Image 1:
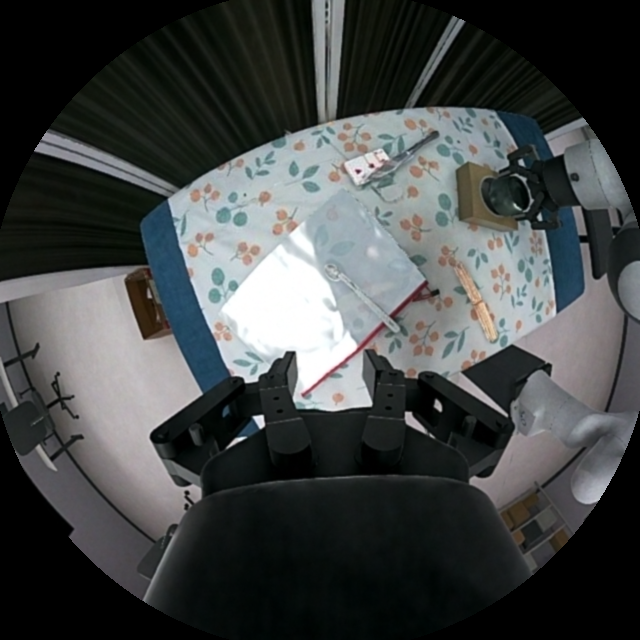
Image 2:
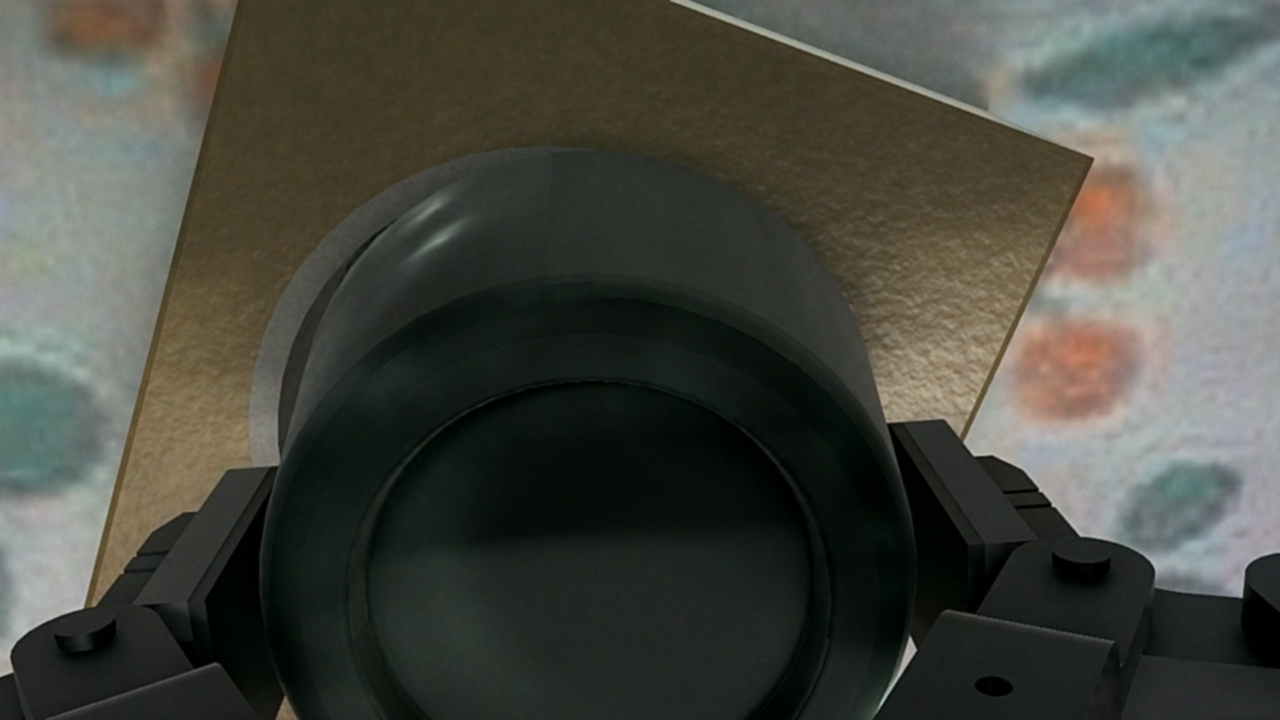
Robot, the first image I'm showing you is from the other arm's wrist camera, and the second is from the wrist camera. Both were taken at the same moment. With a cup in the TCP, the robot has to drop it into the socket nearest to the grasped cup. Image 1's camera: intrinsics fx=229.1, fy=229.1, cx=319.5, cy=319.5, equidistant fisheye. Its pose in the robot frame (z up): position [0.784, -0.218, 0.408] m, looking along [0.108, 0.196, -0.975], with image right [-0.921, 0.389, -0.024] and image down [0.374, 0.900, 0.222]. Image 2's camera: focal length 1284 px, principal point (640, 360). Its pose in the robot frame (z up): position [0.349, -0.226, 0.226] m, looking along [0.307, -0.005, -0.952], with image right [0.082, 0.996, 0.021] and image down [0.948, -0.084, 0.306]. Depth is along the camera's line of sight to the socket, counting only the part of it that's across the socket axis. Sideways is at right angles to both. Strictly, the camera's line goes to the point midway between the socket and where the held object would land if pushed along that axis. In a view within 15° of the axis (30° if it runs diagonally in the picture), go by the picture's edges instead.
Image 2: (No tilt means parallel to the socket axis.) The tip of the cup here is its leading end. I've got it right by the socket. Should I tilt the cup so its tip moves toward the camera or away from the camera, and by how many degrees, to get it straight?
Tip toward the camera, 2°

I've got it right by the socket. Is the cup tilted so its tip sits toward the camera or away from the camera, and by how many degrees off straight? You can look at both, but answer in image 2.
Tip away from the camera, 2°

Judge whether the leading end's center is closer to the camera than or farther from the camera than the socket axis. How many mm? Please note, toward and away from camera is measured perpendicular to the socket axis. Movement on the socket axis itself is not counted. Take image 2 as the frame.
Closer, 6 mm
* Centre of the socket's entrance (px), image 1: (495, 196)
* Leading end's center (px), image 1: (502, 197)
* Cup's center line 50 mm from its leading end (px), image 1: (520, 192)
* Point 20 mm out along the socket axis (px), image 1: (502, 193)
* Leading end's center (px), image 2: (590, 439)
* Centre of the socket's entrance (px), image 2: (551, 446)
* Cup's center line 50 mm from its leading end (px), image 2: (591, 612)
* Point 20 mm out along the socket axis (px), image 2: (544, 503)
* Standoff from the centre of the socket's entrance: 12 mm
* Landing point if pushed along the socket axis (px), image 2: (592, 409)
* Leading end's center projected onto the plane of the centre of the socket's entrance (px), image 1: (498, 198)

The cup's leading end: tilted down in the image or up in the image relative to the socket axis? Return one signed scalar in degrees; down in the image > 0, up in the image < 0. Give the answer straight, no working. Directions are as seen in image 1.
-1
